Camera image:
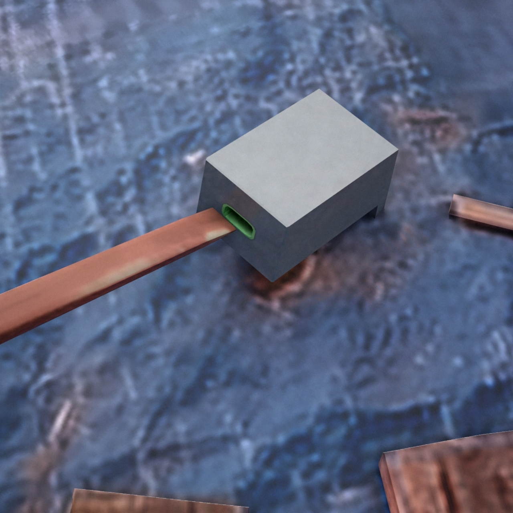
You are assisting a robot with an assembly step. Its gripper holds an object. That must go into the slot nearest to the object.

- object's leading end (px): (224,218)
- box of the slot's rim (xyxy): [224, 206, 252, 236]
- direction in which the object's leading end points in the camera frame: [0.63, -0.31, 0.71]
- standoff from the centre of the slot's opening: 2.4 mm
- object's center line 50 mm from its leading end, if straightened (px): (94,305)
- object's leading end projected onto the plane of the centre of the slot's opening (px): (229,215)
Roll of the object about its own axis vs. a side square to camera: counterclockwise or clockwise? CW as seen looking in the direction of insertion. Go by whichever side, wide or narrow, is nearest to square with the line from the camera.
counterclockwise
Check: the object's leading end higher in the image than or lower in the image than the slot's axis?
higher
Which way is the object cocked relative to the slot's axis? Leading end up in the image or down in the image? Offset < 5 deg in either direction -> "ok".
down
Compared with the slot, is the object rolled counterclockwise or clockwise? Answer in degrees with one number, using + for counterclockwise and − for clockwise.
-2
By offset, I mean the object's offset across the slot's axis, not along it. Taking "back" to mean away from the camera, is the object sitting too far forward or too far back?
too far back
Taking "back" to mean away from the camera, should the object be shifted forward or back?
forward
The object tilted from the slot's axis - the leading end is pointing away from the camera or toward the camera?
away
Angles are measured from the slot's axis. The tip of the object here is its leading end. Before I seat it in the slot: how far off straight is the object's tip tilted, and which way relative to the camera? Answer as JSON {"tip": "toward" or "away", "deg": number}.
{"tip": "away", "deg": 13}
